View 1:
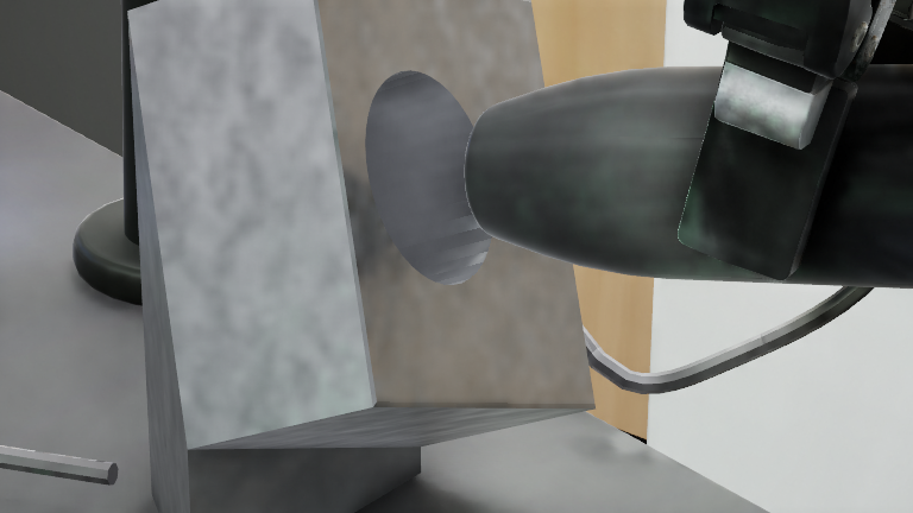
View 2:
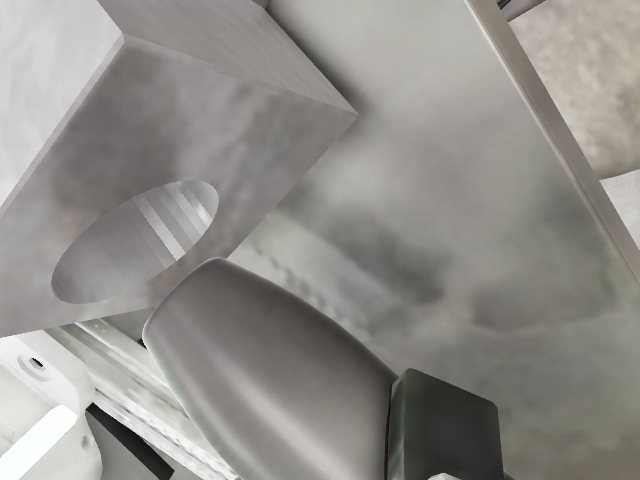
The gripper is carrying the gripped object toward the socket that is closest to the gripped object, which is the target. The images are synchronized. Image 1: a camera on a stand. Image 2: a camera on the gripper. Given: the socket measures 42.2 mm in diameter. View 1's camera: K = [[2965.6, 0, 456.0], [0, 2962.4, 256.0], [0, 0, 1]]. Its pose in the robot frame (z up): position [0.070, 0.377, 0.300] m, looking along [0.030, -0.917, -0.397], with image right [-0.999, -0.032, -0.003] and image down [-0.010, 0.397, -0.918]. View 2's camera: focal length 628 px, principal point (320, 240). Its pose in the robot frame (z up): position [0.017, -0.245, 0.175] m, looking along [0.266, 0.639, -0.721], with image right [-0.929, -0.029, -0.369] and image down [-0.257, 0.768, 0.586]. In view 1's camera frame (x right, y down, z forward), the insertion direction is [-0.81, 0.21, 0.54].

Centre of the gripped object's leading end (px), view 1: (492, 170)
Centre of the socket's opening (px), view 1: (431, 177)
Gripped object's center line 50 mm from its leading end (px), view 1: (734, 173)
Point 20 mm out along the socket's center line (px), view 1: (517, 153)
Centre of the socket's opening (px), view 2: (140, 244)
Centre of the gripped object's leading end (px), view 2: (179, 294)
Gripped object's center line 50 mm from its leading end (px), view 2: (345, 447)
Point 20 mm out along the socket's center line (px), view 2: (189, 313)
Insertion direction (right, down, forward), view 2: [-0.61, -0.75, 0.26]
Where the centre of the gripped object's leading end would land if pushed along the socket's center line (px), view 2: (145, 246)
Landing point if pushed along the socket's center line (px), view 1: (430, 187)

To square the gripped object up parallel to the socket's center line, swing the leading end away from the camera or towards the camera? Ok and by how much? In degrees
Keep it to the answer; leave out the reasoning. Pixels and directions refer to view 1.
Away, 2°

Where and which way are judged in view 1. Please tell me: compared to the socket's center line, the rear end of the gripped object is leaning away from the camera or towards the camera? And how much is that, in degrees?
Away, 2°

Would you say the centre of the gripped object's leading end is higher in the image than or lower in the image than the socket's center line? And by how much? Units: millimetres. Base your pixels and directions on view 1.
Lower, 1.9 mm

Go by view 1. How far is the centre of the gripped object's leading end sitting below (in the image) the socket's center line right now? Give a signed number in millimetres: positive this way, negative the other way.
1.9

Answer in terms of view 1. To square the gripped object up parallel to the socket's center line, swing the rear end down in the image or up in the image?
Up

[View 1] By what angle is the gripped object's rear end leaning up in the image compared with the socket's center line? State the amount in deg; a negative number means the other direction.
-14

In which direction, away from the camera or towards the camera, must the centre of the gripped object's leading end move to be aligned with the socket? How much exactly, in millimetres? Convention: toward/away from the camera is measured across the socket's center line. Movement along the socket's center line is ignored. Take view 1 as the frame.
Away, 1.3 mm

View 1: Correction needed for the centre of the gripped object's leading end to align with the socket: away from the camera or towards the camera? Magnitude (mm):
Away, 1.3 mm
